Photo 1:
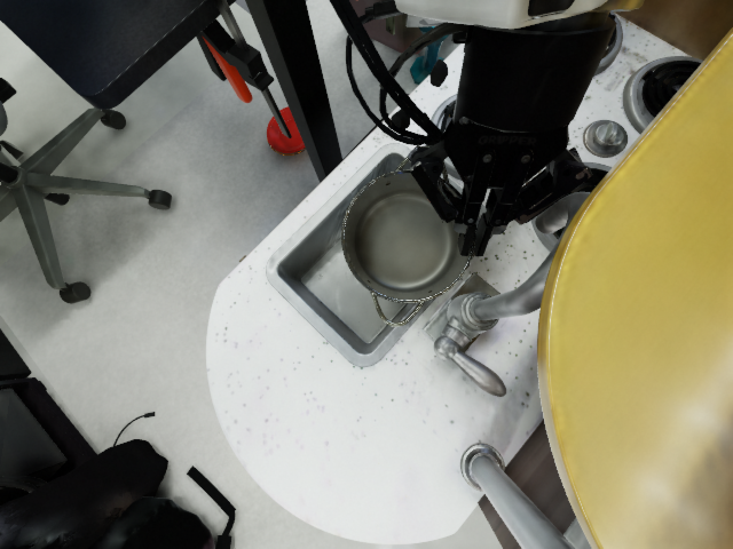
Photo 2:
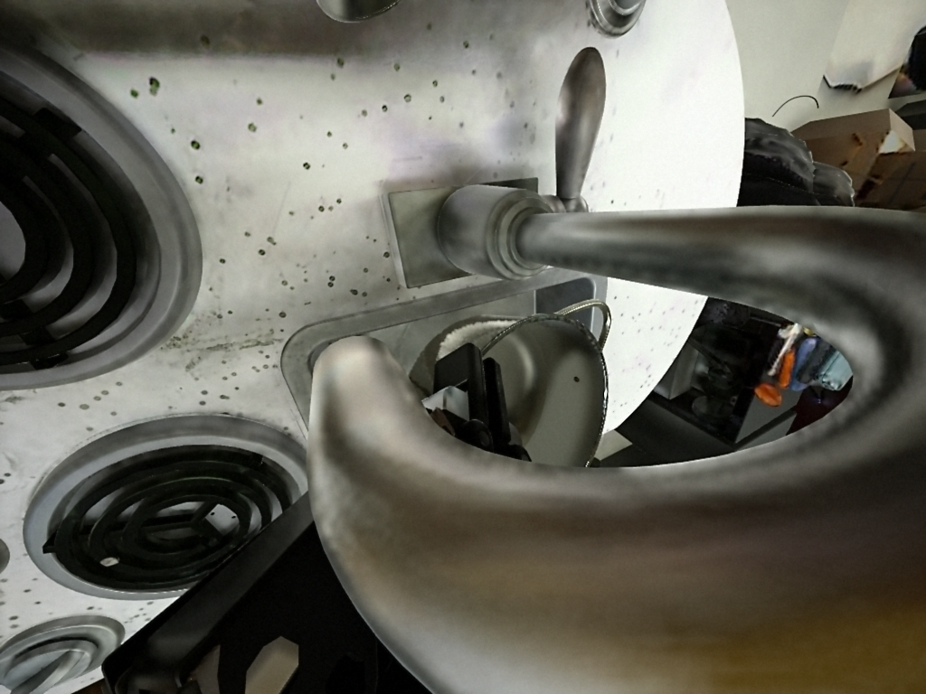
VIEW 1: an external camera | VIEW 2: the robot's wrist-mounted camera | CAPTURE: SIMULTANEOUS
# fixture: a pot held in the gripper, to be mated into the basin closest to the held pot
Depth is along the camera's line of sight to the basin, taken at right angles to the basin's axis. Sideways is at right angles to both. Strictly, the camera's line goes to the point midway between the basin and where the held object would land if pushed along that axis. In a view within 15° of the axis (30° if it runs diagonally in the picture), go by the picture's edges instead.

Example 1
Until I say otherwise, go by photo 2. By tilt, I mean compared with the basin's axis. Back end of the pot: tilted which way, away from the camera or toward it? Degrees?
Toward the camera, 3°

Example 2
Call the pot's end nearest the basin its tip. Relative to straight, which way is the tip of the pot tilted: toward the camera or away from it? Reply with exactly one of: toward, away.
away

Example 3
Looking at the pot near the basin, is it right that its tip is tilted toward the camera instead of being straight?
No

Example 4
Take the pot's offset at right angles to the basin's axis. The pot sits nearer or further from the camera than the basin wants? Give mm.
Nearer, 28.6 mm.

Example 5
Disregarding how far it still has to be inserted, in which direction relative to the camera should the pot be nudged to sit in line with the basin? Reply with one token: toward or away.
away

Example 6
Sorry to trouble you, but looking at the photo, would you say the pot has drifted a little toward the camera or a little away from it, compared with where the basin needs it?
toward

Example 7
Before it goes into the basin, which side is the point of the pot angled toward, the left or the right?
It's angled toward the left.

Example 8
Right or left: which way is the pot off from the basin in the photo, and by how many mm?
Left, 6.1 mm

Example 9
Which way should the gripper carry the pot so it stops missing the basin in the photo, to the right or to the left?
It should carry it to the right.
